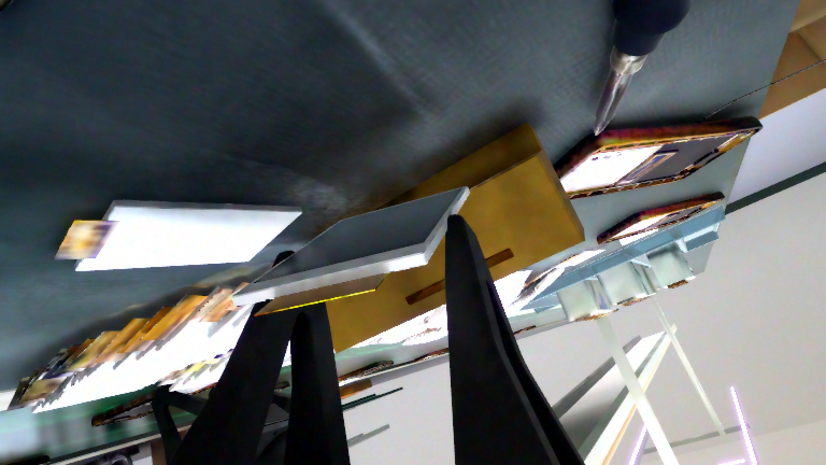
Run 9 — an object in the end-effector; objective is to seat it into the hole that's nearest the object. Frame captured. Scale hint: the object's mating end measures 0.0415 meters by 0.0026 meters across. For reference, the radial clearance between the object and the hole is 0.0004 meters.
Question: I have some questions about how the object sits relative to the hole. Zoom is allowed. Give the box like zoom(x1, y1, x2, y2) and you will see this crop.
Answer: zoom(240, 20, 650, 430)
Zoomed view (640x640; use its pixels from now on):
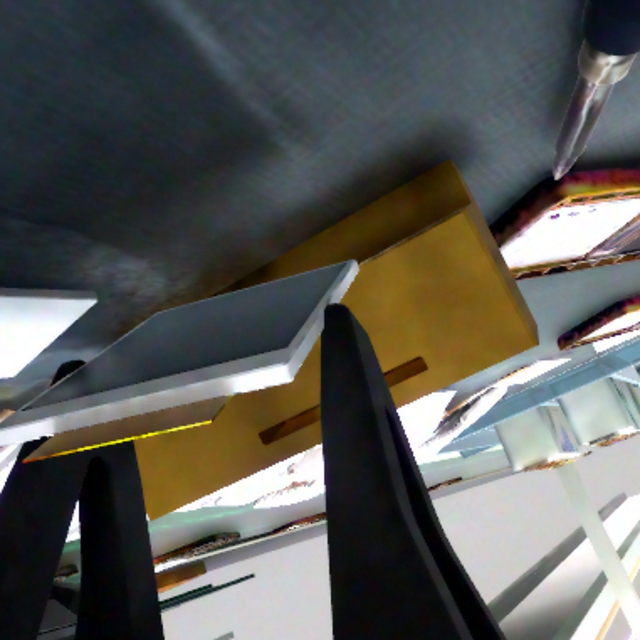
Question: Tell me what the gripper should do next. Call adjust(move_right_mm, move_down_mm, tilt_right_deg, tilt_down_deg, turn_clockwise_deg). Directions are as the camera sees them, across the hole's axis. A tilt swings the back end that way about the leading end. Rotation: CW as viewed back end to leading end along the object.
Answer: adjust(12.1, 27.7, -5, -5, -14)
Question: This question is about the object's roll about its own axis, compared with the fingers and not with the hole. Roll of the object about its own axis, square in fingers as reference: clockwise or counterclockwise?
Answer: counterclockwise
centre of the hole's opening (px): [339, 402]
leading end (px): [254, 291]
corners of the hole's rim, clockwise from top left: [257, 433], [421, 355], [428, 369], [264, 446]
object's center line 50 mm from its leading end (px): [159, 387]
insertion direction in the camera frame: [0.31, -0.21, 0.93]
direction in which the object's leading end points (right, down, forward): [0.22, -0.30, 0.93]
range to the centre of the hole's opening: 16.8 cm
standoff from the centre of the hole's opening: 21.8 mm
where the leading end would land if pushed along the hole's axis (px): [287, 275]
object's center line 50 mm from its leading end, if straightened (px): [126, 355]
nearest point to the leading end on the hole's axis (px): [313, 436]
